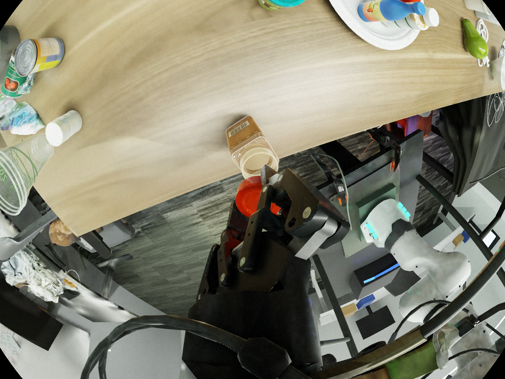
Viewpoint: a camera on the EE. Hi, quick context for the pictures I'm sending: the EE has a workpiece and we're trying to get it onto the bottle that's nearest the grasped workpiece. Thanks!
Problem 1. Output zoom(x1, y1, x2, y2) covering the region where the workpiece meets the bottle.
zoom(210, 120, 310, 220)
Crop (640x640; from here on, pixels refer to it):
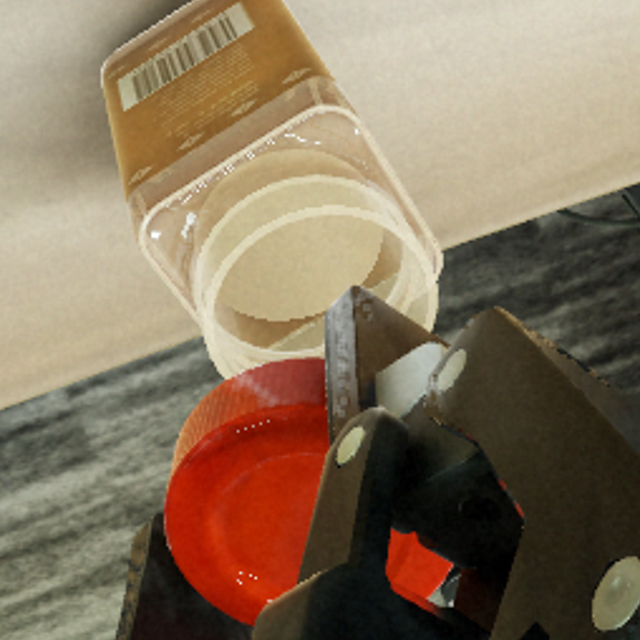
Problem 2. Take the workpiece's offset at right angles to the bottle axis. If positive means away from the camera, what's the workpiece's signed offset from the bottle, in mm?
+19 mm
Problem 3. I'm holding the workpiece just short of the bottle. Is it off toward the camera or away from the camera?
It's off away from the camera.
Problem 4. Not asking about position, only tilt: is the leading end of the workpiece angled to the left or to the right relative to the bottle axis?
Right
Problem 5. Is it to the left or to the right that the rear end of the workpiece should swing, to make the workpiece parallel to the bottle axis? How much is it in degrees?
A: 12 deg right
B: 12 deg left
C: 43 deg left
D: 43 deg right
A
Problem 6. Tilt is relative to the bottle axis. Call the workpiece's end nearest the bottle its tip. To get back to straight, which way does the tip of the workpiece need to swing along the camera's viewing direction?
Toward the camera
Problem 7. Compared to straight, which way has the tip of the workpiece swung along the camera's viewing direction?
Away from the camera
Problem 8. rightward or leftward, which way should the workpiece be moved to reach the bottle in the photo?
rightward
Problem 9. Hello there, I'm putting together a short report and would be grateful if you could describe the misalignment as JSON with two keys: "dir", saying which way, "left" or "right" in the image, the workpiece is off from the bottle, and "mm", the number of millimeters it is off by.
{"dir": "left", "mm": 10}
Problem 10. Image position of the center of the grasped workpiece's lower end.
(315, 476)
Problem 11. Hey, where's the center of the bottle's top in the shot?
(322, 313)
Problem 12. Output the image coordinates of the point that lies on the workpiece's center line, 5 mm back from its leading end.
(314, 495)
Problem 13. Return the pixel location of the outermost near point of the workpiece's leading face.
(272, 357)
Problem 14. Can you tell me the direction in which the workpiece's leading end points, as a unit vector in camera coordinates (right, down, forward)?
[0.06, -0.57, 0.82]
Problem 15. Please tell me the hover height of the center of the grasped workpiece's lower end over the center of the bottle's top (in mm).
13
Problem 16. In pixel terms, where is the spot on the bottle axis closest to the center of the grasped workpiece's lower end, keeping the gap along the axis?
(341, 359)
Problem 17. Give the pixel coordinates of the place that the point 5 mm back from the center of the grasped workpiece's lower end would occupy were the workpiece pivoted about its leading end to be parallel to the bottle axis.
(322, 495)
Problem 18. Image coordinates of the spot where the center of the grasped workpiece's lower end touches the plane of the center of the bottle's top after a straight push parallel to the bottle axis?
(299, 426)
